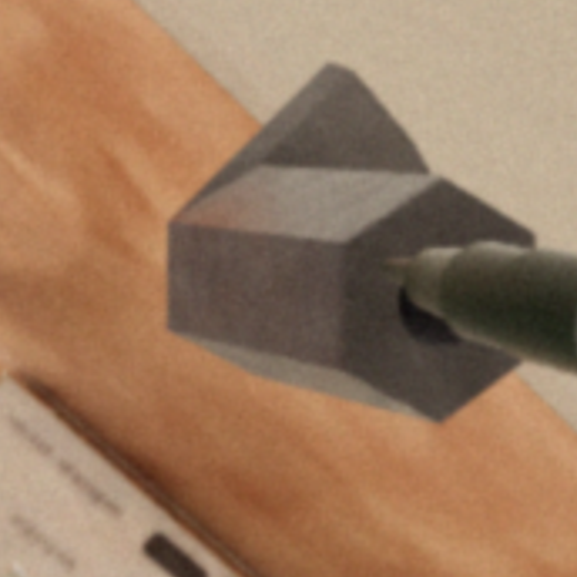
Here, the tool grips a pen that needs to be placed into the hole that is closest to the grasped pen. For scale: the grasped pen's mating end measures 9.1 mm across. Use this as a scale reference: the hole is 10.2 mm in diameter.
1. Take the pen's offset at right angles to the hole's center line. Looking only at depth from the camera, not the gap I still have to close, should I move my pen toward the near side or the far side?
Toward the far side.

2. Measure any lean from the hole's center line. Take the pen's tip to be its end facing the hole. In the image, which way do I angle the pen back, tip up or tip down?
Tip down

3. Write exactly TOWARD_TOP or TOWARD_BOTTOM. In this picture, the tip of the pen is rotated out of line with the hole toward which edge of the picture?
TOWARD_TOP

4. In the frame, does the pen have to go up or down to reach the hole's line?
It has to go down in the frame.
